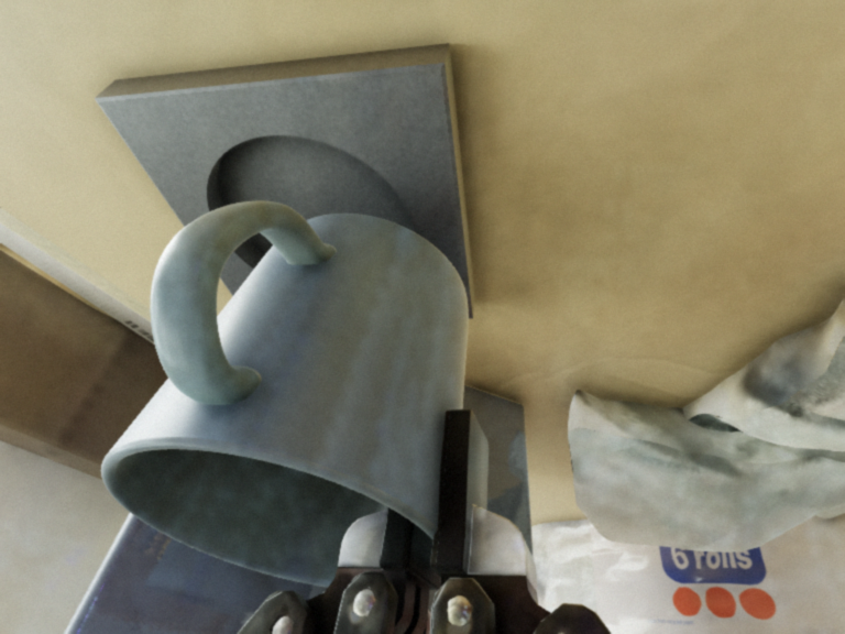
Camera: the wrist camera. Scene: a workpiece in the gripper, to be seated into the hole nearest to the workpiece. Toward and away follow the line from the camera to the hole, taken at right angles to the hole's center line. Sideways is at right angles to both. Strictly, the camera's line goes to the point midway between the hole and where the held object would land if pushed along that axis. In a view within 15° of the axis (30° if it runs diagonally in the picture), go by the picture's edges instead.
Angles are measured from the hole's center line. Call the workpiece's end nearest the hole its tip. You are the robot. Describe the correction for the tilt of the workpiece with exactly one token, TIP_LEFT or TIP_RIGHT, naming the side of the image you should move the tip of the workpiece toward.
TIP_LEFT
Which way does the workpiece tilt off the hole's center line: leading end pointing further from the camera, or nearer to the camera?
further
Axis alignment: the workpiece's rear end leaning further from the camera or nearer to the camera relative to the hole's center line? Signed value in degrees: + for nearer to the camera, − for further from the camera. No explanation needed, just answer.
5
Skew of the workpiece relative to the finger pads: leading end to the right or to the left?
right
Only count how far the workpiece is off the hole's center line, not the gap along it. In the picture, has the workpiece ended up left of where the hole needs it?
No
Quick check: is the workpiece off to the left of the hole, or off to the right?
It's off to the right.
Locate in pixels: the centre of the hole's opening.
(312, 231)
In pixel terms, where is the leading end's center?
(367, 299)
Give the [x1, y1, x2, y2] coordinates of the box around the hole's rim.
[206, 135, 414, 299]
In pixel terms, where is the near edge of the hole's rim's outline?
(334, 145)
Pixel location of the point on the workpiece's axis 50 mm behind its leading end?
(327, 407)
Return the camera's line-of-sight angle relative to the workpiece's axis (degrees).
46°
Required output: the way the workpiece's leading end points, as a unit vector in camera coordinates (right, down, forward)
[0.17, -0.70, 0.69]
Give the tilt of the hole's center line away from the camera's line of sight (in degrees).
46°
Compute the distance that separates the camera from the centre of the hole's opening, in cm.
20.0 cm
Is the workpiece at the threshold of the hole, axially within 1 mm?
no
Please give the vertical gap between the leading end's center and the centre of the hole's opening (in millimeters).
26.1 mm
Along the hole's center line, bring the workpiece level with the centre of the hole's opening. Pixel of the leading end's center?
(380, 252)
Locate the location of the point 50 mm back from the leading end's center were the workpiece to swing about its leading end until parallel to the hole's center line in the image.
(334, 417)
